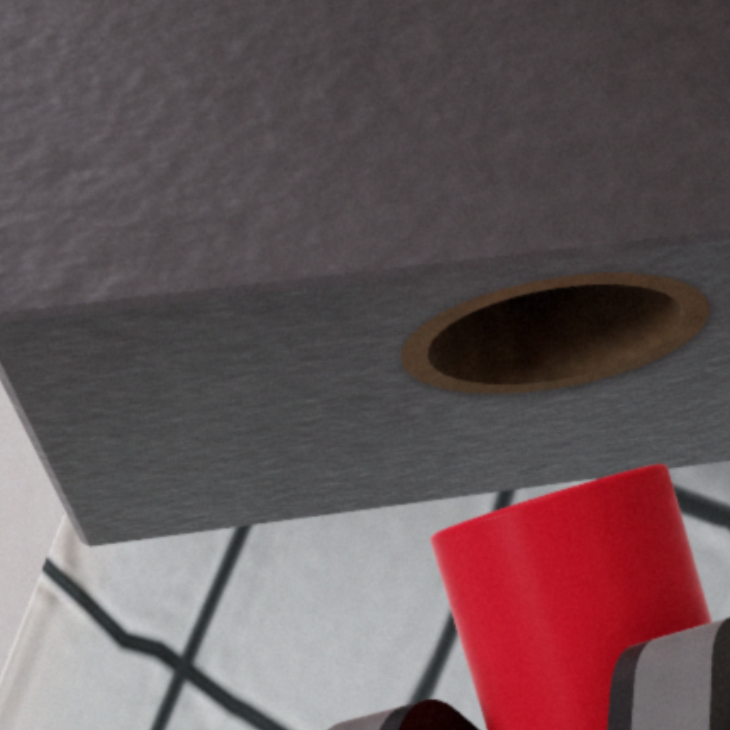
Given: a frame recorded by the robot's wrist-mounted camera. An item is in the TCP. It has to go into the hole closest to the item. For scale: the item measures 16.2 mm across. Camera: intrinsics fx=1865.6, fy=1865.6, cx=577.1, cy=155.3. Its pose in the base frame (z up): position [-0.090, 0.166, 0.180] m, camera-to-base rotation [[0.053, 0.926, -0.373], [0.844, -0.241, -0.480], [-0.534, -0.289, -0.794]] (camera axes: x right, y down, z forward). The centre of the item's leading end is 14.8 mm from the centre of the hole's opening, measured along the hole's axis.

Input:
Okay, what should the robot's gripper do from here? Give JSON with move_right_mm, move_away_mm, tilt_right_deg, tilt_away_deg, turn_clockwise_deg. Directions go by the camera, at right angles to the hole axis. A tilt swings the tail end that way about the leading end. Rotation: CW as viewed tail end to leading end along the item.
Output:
{"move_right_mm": 2.4, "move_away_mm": 10.2, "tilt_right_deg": -7, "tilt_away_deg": -13, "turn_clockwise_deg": 0}
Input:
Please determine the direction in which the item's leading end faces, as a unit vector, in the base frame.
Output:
[-0.96, -0.12, 0.26]
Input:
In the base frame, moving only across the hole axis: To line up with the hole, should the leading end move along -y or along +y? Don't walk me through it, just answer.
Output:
-y
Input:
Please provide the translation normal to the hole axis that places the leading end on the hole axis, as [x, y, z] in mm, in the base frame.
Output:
[0.4, -3.1, -10.0]
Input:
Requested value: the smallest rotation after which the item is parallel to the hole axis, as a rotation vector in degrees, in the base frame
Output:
[2, -15, 1]
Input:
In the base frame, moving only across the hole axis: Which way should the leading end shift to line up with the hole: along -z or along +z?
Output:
-z
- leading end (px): (548, 499)
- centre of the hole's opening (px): (556, 337)
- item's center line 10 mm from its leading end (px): (592, 649)
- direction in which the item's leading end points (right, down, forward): [-0.29, -0.93, 0.21]
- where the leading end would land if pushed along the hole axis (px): (513, 292)
